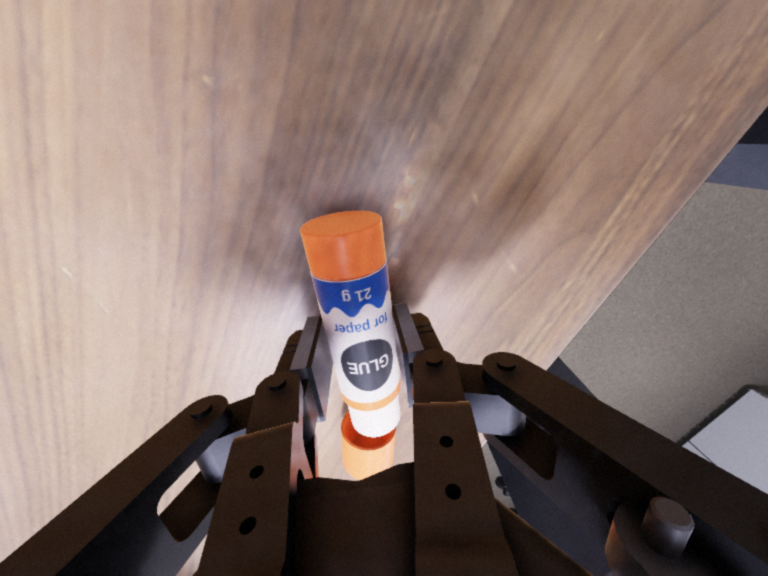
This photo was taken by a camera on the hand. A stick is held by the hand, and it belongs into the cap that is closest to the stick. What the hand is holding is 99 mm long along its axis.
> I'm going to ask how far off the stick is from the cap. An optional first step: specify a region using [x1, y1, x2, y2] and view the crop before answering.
[280, 240, 530, 490]
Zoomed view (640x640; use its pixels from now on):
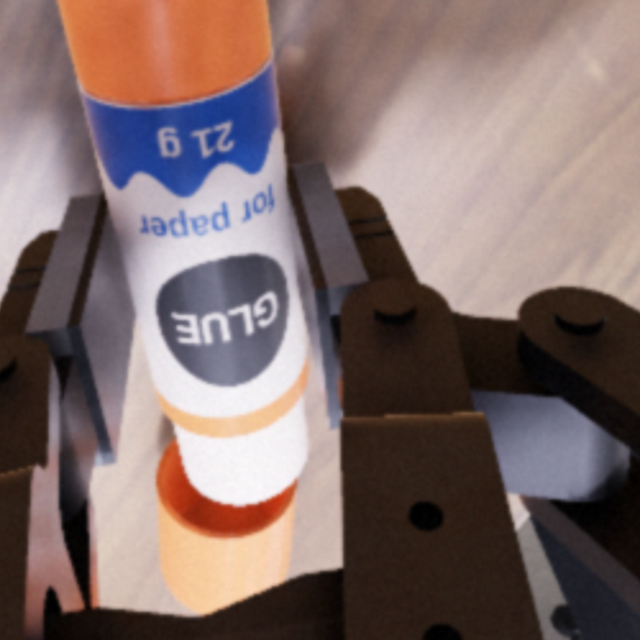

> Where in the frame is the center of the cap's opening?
(227, 473)

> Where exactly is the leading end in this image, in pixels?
(245, 447)

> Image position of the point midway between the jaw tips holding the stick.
(207, 249)

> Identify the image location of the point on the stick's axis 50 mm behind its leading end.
(208, 244)

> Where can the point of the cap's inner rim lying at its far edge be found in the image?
(229, 423)

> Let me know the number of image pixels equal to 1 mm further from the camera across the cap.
4.3

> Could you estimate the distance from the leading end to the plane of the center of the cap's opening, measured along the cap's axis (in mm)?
7 mm

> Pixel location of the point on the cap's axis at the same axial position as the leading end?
(227, 450)

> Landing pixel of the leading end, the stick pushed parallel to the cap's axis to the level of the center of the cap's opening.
(244, 470)

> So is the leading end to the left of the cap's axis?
No

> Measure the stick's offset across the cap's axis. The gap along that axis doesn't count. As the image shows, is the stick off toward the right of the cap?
Yes

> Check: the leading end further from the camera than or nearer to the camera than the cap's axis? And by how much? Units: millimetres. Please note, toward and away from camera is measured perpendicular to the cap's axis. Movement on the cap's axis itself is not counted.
Further, 1 mm

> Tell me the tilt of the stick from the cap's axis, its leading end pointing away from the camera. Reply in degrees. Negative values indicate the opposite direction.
+3
